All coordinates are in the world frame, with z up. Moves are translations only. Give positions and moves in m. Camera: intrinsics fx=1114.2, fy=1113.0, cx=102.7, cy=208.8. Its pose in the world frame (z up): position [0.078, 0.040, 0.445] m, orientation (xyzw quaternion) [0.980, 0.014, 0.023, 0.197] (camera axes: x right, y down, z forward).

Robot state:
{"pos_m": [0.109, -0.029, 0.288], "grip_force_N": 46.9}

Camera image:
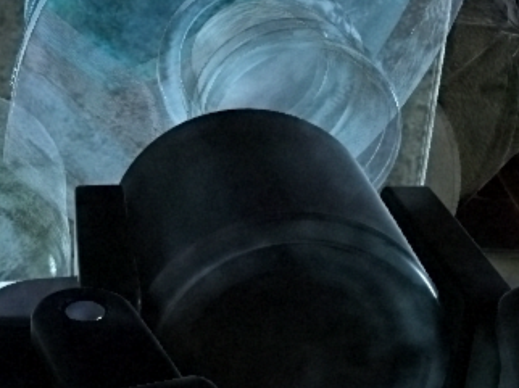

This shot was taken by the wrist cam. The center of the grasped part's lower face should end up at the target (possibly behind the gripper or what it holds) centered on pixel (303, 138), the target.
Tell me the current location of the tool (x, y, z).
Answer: [0.109, -0.029, 0.288]
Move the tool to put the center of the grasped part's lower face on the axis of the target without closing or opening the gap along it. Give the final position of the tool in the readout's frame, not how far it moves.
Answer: [0.122, -0.020, 0.288]
